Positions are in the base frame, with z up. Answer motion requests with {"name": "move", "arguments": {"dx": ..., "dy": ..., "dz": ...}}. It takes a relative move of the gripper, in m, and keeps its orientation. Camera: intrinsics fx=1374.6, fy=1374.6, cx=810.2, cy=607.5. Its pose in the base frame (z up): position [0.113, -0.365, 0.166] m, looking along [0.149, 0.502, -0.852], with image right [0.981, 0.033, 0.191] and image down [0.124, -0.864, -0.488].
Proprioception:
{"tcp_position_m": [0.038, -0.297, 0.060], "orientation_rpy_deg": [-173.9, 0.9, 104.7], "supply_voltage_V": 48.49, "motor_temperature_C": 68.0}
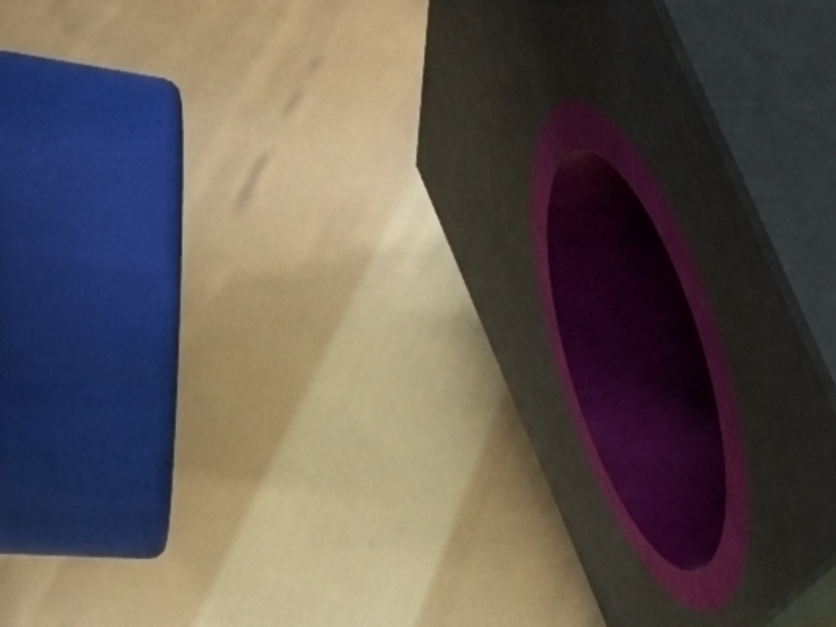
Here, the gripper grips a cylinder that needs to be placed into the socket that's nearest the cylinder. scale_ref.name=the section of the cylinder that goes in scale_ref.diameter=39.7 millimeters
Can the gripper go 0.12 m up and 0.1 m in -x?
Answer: {"name": "move", "arguments": {"dx": -0.100, "dy": 0.000, "dz": 0.120}}

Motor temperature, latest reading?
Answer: 68.0 C

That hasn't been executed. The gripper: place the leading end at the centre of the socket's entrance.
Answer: {"name": "move", "arguments": {"dx": 0.039, "dy": 0.013, "dz": -0.012}}
